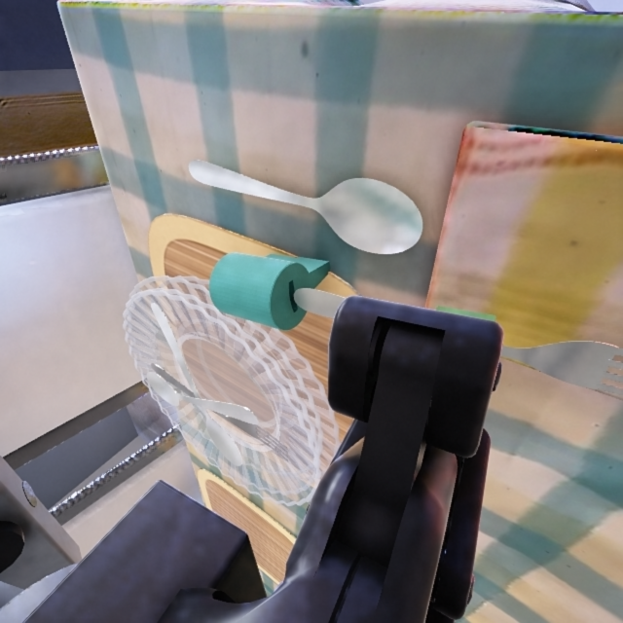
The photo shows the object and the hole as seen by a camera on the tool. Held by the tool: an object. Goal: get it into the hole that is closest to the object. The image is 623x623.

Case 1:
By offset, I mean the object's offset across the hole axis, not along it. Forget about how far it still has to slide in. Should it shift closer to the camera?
No

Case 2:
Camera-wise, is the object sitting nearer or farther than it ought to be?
nearer

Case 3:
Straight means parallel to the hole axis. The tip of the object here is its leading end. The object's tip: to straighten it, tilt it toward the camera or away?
Away, by 5.4°.
